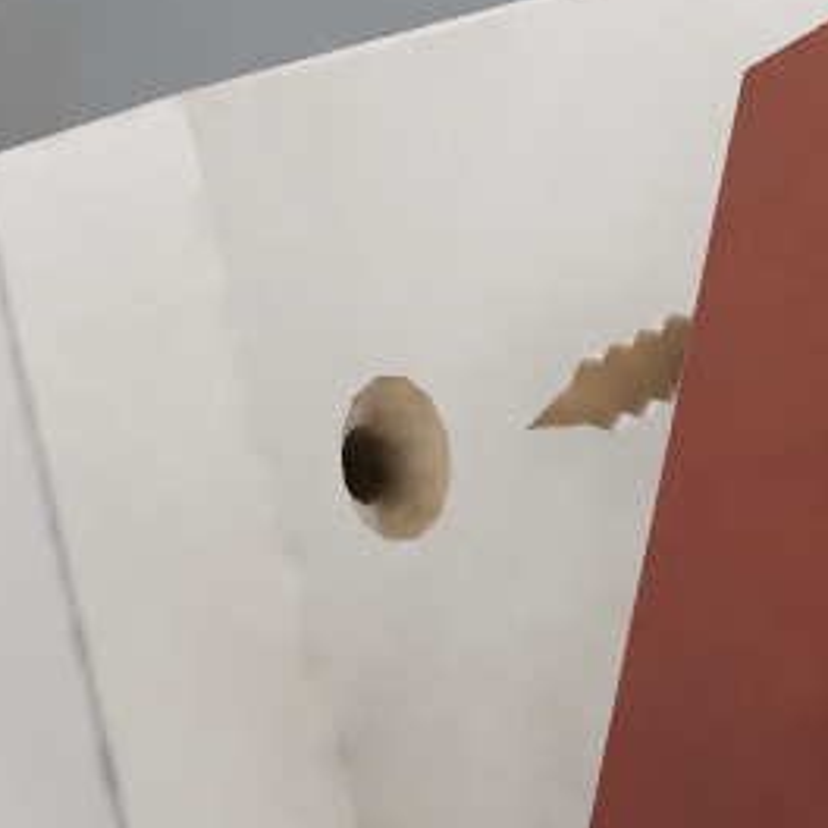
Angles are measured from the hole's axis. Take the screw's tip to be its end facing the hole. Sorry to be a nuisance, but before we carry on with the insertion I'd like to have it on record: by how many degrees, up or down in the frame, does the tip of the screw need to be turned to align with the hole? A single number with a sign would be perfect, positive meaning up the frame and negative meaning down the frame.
+10°
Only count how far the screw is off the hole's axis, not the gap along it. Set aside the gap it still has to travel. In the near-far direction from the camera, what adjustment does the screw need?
Move it farther from the camera.
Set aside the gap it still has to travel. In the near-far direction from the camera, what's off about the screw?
It's too near the camera.
